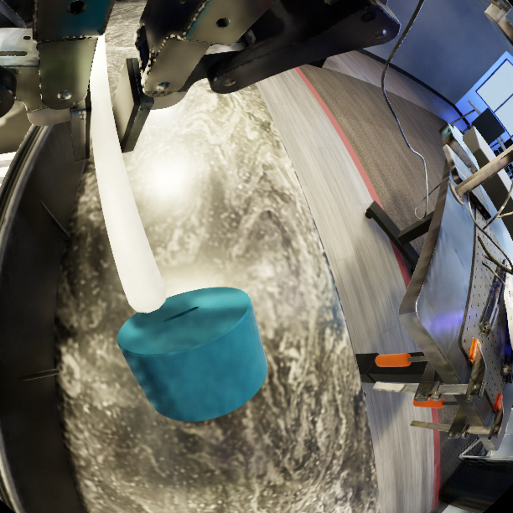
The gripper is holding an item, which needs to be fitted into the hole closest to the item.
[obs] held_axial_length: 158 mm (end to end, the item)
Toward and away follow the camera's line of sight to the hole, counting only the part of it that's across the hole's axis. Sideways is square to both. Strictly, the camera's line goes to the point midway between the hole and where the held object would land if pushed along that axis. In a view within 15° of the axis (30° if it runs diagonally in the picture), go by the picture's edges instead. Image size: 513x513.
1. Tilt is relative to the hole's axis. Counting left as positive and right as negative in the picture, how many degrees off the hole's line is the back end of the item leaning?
3°

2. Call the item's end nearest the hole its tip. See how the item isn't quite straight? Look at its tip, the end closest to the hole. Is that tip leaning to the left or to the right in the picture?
Right

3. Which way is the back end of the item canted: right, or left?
It's canted left.

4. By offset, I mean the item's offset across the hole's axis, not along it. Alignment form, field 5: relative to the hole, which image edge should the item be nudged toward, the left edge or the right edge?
Right edge

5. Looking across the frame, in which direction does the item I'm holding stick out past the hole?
To the left.

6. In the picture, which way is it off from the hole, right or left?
left

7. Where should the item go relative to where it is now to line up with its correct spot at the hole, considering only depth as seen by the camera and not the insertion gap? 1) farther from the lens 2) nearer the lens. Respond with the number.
1

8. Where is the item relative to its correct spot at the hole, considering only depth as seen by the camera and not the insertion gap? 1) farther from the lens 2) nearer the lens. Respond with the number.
2

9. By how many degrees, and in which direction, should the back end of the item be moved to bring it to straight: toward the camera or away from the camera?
14°, toward the camera
